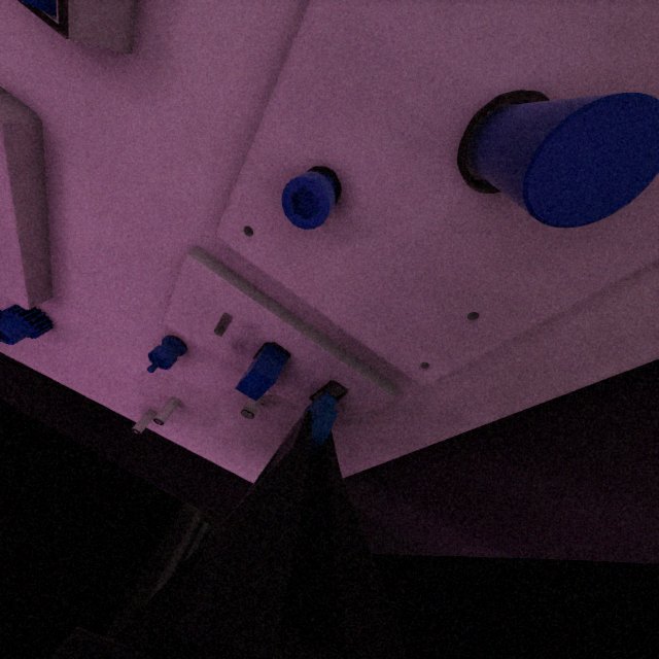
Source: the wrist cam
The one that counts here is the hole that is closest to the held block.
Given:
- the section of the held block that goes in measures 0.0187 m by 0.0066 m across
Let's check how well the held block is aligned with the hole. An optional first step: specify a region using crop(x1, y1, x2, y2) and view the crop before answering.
crop(240, 370, 350, 480)
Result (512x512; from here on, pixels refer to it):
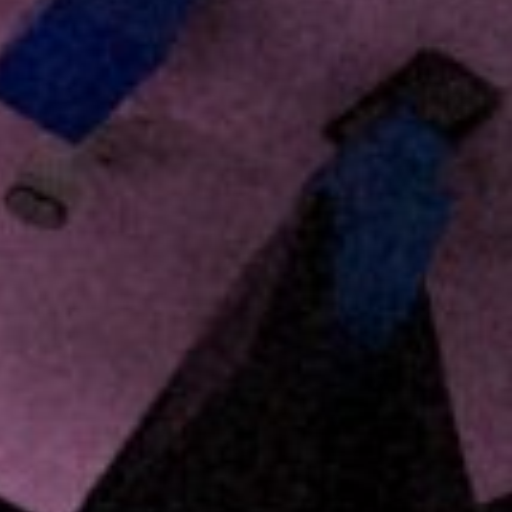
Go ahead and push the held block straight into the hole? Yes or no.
No. Tilt the held block's tail end 8° away from the viewer, pivoting on its leading end. Shift the held block 0.0027 m to the right and 0.0016 m toward the viewer. Then slide it straight in.
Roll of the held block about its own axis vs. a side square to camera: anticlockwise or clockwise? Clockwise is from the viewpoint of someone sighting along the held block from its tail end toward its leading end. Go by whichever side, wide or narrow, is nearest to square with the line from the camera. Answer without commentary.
Clockwise
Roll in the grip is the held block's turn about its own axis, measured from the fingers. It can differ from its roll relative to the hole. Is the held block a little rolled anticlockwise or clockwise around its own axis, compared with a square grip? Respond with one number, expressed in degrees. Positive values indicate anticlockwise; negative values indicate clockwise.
-1
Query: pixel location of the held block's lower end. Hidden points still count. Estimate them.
(375,155)
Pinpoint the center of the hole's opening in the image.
(411,117)
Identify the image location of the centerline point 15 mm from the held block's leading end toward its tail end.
(346,260)
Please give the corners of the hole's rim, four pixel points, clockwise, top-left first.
(333,134), (433,58), (494,98), (390,170)
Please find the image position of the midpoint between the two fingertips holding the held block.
(337,256)
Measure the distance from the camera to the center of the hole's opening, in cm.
15.0 cm
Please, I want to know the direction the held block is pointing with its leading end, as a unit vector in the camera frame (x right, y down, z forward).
[0.17, -0.50, 0.85]
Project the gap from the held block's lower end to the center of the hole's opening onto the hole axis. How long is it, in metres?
0.0052 m
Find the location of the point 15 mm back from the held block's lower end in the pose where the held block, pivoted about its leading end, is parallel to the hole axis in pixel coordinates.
(340,271)
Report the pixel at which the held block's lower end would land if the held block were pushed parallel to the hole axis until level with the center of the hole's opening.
(385,118)
